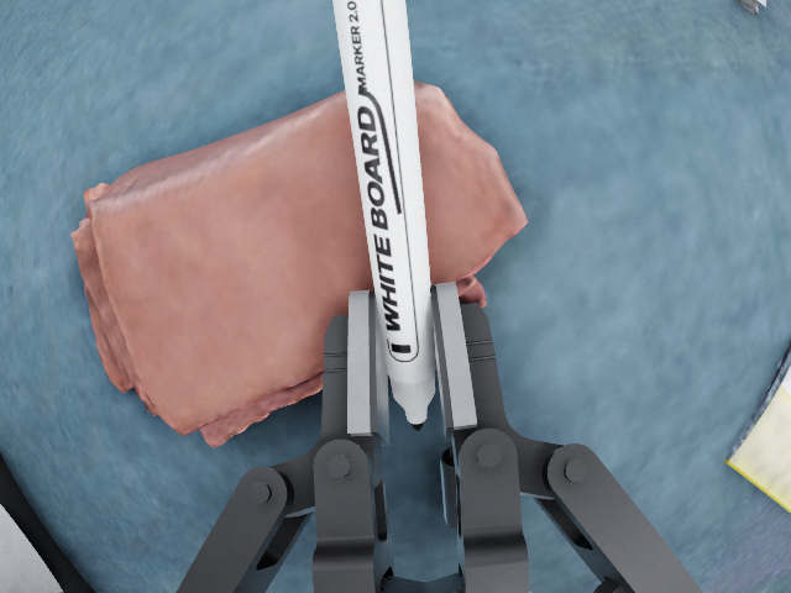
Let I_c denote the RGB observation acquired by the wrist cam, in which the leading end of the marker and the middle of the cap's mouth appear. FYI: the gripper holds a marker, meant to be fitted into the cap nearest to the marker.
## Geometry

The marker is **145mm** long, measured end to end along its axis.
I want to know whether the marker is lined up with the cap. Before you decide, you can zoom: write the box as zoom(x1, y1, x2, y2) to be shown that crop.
zoom(320, 310, 540, 530)
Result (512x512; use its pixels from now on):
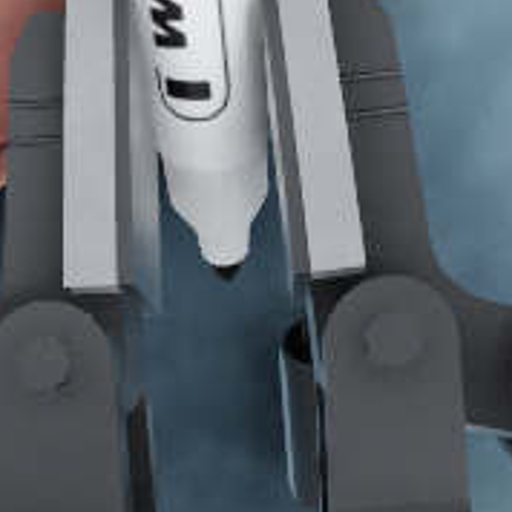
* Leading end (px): (228, 278)
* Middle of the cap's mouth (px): (329, 339)
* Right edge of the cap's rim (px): (373, 333)
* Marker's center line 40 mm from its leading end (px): (202, 40)
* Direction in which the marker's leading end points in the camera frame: [0.11, 0.88, 0.46]
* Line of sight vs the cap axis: 53°
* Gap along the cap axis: 12.2 mm
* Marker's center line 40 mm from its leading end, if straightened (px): (195, 6)
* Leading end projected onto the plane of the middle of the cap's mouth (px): (236, 346)
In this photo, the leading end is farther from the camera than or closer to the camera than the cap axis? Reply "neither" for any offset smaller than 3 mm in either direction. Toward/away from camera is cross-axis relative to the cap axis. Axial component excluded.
neither
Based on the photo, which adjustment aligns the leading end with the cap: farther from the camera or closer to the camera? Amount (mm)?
Closer, 0.6 mm
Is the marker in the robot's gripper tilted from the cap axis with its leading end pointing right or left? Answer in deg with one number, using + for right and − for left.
-1
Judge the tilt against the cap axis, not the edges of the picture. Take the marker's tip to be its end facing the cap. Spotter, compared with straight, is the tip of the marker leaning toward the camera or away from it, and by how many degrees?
Away from the camera, 14°
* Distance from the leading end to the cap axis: 13.7 mm
